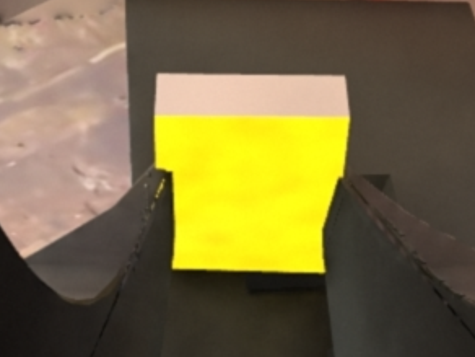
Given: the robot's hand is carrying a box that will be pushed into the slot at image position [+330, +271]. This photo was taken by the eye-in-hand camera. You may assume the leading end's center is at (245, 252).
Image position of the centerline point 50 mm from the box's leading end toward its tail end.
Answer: (275, 104)
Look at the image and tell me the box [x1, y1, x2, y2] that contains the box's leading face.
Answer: [158, 232, 331, 272]
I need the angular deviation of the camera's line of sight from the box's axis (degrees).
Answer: 30 degrees
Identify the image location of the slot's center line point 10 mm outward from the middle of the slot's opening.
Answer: (340, 248)
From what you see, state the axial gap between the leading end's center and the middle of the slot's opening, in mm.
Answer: 0.6 mm
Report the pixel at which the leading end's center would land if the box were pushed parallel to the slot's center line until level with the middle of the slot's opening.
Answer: (245, 253)
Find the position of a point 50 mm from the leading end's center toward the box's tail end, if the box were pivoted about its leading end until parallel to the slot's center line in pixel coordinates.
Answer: (280, 104)
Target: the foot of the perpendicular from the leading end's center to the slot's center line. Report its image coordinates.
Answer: (331, 269)
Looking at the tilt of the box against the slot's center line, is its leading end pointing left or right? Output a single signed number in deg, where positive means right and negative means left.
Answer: +1
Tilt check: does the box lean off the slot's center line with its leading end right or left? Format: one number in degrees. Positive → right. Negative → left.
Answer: +1
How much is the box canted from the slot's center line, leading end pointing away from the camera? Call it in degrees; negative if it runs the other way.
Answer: 0
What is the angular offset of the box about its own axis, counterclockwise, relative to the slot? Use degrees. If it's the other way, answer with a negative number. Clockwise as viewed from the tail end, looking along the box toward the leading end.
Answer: -5
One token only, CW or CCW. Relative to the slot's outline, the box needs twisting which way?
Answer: CCW
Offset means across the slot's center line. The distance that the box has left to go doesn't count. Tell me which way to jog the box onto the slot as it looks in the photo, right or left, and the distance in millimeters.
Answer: Right, 19.1 millimeters
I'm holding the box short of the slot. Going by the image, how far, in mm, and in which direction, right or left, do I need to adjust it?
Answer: 19.1 mm, right
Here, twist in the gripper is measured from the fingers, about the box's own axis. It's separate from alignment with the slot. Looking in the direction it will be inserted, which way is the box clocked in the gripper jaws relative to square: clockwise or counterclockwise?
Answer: Counterclockwise
